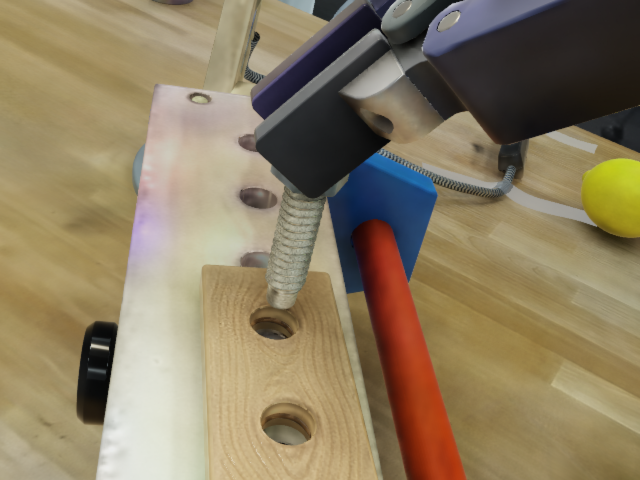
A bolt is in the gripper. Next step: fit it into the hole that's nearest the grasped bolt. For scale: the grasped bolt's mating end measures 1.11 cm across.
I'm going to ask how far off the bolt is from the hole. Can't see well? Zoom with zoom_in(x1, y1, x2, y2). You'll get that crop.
zoom_in(150, 170, 370, 390)
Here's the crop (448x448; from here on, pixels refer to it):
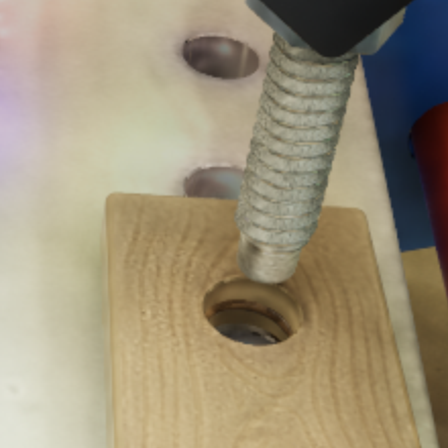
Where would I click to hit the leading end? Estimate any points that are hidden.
(265, 266)
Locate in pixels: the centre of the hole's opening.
(252, 310)
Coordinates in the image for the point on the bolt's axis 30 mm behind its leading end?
(305, 90)
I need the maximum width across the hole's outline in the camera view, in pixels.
97 px
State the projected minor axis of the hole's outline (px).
64 px
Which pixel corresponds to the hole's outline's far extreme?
(259, 279)
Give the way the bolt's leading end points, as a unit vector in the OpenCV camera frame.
[-0.20, 0.81, 0.55]
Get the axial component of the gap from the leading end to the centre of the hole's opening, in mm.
4 mm
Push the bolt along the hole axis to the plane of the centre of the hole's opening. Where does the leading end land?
(260, 290)
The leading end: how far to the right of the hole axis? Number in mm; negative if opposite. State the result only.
0
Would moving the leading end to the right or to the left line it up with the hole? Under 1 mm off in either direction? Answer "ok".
ok
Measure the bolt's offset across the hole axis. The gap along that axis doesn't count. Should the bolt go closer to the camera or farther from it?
Closer
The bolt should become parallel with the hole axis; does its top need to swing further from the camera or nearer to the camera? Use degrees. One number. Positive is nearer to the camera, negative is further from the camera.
1.1
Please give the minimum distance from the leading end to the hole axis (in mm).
5 mm
